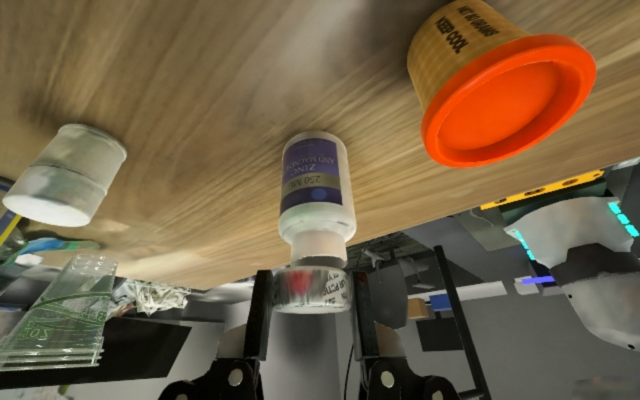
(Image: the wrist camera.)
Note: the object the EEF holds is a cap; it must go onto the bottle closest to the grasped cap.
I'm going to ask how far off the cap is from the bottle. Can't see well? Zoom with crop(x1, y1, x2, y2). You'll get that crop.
crop(230, 170, 380, 320)
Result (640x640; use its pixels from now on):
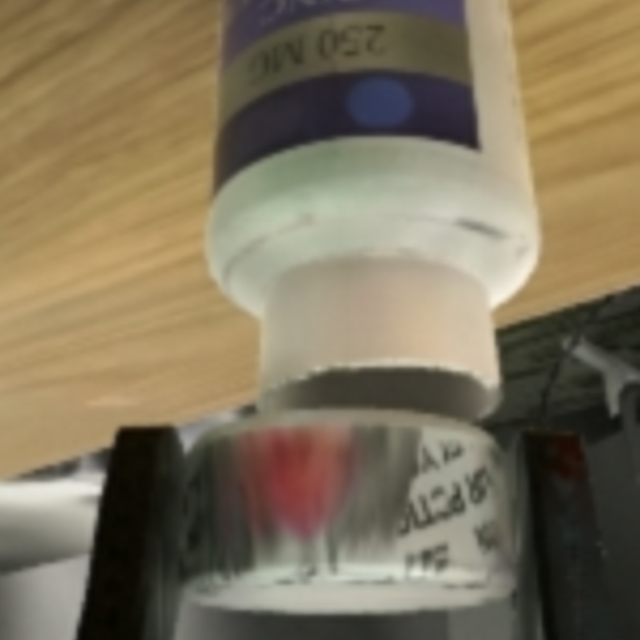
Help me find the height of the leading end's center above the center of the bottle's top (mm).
4.1 mm
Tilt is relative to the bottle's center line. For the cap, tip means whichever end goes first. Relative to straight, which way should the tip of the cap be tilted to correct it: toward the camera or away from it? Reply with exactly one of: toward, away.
away
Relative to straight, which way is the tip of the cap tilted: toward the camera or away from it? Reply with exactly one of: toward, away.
toward
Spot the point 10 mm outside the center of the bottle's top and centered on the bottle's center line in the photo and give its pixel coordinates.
(383, 487)
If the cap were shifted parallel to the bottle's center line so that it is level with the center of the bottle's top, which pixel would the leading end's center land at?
(343, 410)
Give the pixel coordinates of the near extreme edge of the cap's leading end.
(339, 405)
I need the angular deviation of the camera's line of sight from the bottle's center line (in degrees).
72°
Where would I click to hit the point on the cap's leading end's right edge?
(496, 440)
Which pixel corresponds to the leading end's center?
(344, 443)
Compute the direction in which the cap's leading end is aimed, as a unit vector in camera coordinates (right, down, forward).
[-0.02, -0.87, 0.49]
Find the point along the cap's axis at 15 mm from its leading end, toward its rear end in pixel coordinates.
(344, 573)
